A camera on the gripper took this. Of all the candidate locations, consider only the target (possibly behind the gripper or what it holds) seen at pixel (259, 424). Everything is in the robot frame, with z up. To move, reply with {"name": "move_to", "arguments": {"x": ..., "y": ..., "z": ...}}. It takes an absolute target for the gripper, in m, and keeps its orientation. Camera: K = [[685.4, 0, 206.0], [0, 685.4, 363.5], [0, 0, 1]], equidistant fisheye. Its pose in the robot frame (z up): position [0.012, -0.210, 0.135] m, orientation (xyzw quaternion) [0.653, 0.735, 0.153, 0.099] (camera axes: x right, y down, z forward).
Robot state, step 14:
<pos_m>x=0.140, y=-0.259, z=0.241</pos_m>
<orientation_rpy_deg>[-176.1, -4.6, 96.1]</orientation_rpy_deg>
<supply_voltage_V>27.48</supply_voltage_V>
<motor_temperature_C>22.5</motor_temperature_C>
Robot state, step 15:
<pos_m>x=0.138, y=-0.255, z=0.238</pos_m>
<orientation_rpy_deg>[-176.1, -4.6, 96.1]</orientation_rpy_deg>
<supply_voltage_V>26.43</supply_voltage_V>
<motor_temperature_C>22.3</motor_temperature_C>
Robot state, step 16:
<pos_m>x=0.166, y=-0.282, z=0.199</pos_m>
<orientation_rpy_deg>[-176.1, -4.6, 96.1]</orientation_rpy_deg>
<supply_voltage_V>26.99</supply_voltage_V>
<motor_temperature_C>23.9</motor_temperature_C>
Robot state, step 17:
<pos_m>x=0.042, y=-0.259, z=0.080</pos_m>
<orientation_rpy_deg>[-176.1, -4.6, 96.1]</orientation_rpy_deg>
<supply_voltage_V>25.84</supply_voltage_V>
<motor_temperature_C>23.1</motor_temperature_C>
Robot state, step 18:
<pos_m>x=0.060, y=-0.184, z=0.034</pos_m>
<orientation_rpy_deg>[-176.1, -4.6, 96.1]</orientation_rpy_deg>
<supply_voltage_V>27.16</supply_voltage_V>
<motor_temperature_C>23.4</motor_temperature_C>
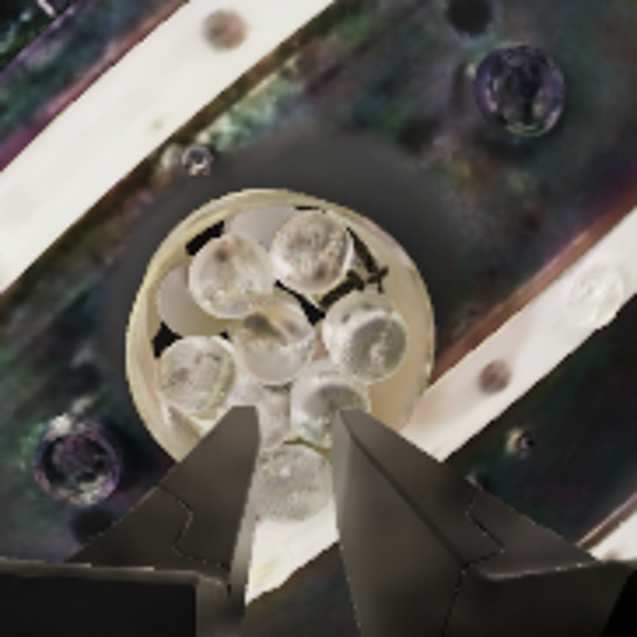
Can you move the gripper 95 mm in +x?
{"name": "move_to", "arguments": {"x": 0.155, "y": -0.184, "z": 0.034}}

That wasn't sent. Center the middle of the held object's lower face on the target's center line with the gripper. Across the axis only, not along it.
{"name": "move_to", "arguments": {"x": 0.057, "y": -0.188, "z": 0.034}}

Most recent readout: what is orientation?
[-176.1, -4.6, 96.1]
